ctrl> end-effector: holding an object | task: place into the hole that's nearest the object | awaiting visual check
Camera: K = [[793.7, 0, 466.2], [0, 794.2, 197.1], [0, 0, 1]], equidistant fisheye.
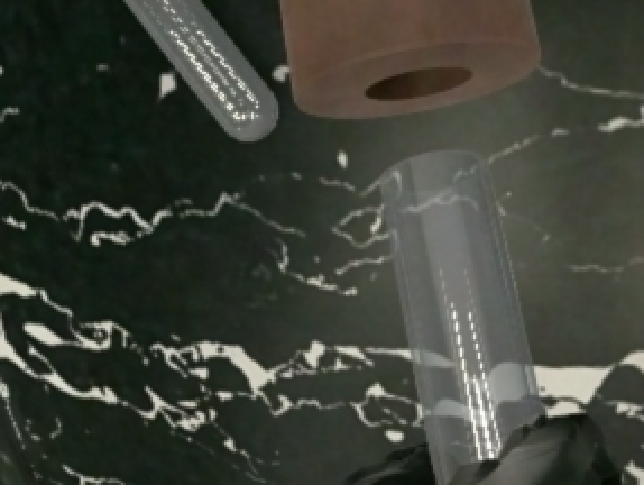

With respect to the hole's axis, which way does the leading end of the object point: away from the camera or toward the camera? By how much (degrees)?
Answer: away, 14°
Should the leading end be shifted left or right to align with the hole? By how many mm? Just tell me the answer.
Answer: 0 mm
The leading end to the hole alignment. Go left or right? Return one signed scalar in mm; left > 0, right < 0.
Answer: 0
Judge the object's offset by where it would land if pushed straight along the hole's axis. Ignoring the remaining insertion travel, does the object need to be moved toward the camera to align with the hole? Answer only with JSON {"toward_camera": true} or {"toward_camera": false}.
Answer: {"toward_camera": false}
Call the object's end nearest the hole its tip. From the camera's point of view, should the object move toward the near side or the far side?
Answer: Toward the far side.
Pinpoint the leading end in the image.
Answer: [433, 173]
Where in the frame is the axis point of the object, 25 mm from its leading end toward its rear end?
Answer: [479, 397]
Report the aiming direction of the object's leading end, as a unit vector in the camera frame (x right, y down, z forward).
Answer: [-0.20, -0.92, 0.33]
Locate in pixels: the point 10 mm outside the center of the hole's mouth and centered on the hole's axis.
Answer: [434, 166]
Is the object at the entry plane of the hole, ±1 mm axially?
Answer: no
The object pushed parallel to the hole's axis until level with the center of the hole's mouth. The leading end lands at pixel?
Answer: [415, 75]
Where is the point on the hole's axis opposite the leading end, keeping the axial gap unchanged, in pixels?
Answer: [436, 178]
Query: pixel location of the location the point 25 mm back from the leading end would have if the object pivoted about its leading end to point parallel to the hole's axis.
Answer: [476, 396]
